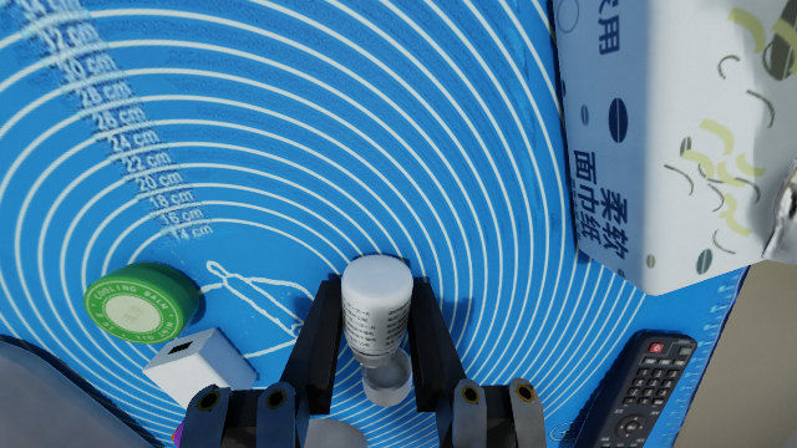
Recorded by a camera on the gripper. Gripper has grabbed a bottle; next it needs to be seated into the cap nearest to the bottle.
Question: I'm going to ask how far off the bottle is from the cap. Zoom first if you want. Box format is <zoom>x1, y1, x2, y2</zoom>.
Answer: <zoom>290, 260, 470, 440</zoom>
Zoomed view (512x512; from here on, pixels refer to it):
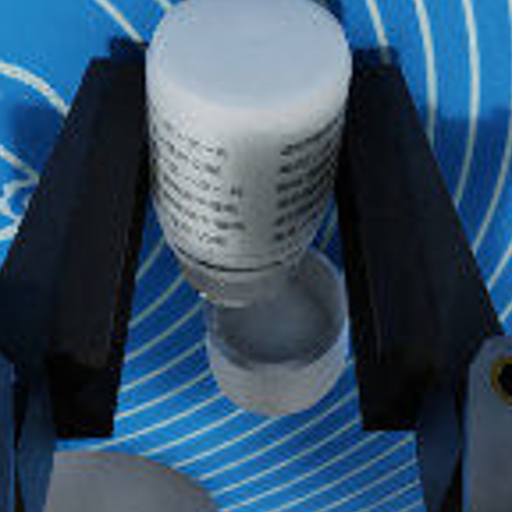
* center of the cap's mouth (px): (275, 299)
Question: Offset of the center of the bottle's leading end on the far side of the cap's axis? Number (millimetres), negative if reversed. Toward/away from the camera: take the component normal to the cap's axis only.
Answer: 2.7
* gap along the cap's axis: 13.1 mm
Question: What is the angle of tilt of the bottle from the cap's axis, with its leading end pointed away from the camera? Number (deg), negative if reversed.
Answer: 5
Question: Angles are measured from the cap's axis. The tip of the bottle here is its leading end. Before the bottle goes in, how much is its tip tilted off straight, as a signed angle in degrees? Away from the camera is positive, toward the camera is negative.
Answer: +5°
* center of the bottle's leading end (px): (238, 251)
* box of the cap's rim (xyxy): [212, 246, 338, 362]
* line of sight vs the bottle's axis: 36°
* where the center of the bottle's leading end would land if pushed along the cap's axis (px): (241, 293)
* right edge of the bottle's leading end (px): (296, 247)
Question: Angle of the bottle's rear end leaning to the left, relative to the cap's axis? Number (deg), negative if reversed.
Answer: -5
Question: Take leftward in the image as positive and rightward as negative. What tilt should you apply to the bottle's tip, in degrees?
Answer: -5°
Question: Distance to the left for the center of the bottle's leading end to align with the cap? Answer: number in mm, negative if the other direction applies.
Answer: -7.3
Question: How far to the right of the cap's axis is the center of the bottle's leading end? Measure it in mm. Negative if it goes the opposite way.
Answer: -7.3
